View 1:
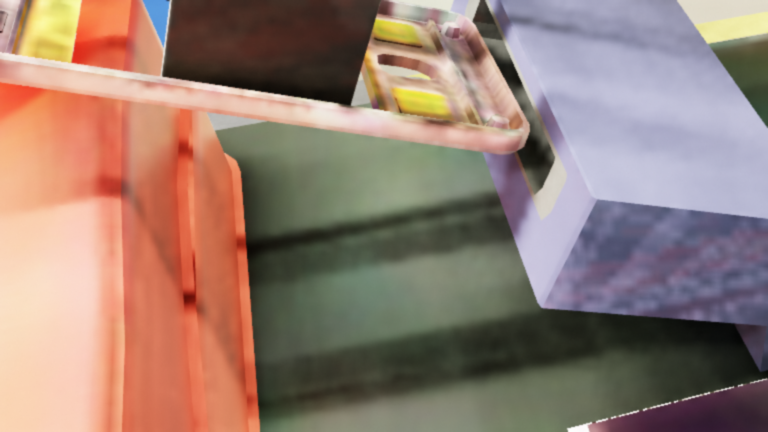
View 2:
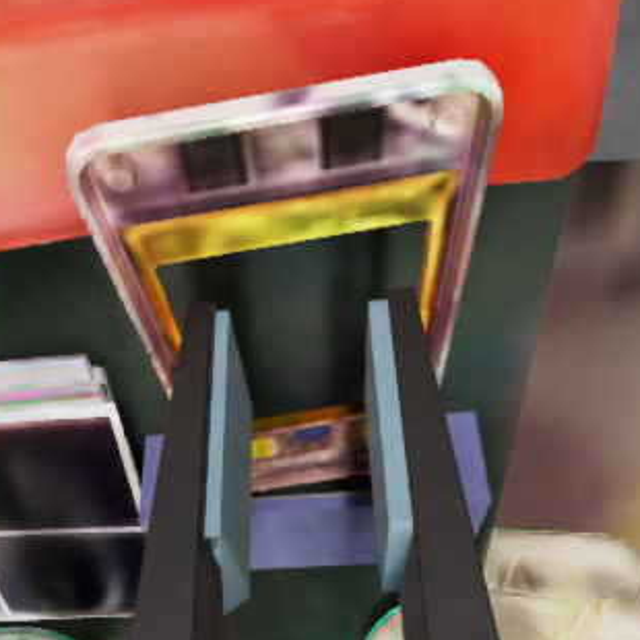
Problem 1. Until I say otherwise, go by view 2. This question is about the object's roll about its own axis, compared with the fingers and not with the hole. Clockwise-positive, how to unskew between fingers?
+6.7°

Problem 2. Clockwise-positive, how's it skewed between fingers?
-6.7°

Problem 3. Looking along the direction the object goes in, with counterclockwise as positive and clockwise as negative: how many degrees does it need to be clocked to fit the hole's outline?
-6.3°

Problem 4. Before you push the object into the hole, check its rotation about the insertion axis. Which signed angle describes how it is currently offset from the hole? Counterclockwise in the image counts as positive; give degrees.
+6.3°

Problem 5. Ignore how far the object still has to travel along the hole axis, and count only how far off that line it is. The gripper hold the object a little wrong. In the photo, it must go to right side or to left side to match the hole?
Left side

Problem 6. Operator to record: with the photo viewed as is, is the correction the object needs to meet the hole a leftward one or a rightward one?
Leftward

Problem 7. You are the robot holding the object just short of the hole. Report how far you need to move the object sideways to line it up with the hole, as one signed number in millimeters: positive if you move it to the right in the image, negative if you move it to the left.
-2.1 mm
